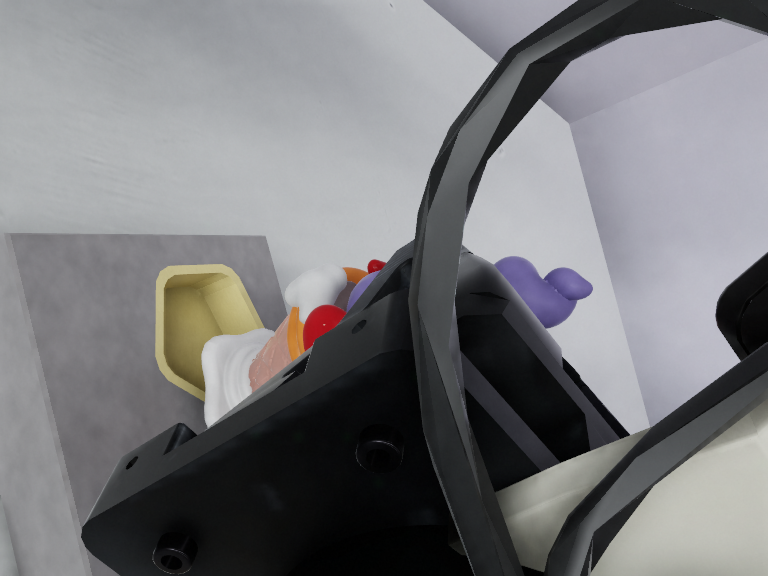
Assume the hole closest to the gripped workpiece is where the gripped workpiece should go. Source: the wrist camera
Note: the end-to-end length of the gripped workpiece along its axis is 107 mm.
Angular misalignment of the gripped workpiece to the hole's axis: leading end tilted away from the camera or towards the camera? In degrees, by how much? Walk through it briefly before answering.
Leading end at [253, 394]
50 mm back along its center line: [376, 337]
If it were straight, that would be at [390, 351]
The difference has a component of 7.2 px towards the camera
At about 1.97 px/mm, that's 7.2 / 1.97 = 3.7 mm
Its tail end leans asin(3.7 / 50) = 4° that way, so its leading end points away from the camera
Answer: 4 degrees away

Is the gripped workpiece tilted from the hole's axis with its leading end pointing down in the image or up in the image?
Down

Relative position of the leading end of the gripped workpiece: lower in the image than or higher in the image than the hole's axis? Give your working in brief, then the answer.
Leading end at [253, 394], hole at [214, 333]
Gap along the axis ≈ 8.8 mm
Pushed straight in, it lands at [232, 401]
Its miss has a component of 70.0 px down in the image
Scale that way ≈ 3.27 px/mm
Offset = 70.0 / 3.27 = 21.4 mm
Answer: Lower
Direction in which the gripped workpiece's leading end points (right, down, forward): [-0.74, 0.38, 0.56]
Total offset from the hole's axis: 21.5 mm
